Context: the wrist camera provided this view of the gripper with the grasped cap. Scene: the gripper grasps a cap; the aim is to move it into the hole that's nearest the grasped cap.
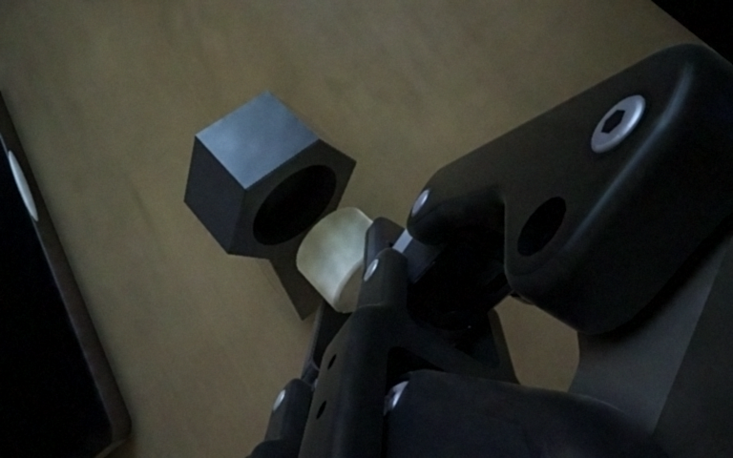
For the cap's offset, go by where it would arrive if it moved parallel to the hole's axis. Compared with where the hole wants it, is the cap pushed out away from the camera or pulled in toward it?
Pushed out
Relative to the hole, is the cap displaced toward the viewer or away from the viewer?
Away from the viewer
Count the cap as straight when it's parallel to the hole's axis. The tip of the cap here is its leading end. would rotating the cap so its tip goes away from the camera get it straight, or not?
no
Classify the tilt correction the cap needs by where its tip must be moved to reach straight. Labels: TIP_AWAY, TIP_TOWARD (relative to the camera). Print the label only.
TIP_TOWARD
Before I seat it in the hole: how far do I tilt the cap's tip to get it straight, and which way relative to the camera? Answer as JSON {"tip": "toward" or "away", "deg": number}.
{"tip": "toward", "deg": 7}
